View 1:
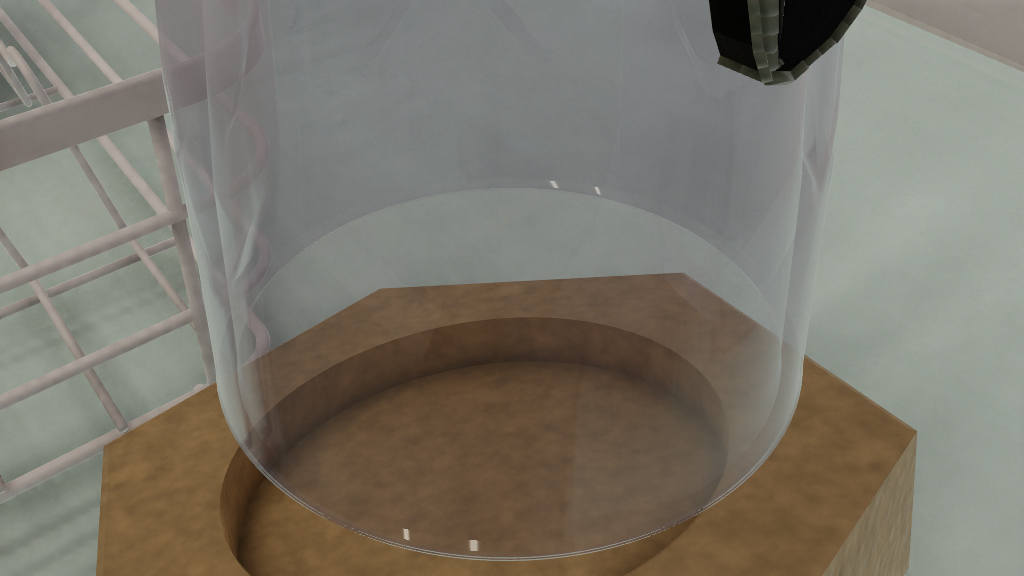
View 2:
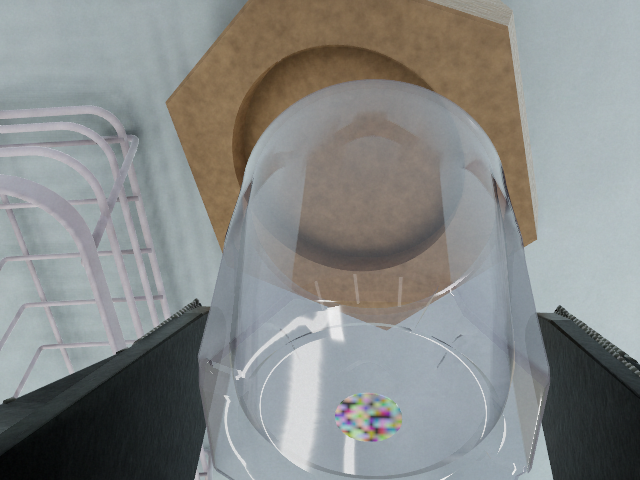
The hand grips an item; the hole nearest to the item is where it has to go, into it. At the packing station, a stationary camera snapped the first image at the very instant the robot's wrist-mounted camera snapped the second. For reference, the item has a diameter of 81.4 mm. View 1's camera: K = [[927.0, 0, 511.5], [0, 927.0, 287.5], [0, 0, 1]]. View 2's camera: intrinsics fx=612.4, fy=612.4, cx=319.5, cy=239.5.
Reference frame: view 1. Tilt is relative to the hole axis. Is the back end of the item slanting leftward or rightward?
It slants rightward.
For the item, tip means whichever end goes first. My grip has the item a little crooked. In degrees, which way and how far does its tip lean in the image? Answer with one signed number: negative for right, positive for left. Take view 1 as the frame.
6°
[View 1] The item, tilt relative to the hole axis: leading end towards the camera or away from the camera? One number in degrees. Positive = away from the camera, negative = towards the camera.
12
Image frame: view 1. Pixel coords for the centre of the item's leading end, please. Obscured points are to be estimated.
(509, 332)
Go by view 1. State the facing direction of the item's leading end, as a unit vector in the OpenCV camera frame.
[0.01, 0.80, 0.60]
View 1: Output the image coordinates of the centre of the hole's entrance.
(472, 436)
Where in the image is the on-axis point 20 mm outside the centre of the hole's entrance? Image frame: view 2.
(325, 191)
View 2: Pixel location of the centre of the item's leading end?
(372, 207)
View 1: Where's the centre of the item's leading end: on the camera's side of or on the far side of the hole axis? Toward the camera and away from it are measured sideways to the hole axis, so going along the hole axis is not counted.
camera's side
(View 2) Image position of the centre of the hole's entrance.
(342, 168)
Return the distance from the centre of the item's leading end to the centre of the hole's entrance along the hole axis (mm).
26.8 mm
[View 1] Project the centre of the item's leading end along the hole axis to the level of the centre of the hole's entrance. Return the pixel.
(532, 482)
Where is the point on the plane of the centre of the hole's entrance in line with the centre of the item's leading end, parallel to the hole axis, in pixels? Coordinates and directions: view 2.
(390, 174)
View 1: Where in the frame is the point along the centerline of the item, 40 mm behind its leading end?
(506, 70)
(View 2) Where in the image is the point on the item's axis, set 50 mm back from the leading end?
(369, 302)
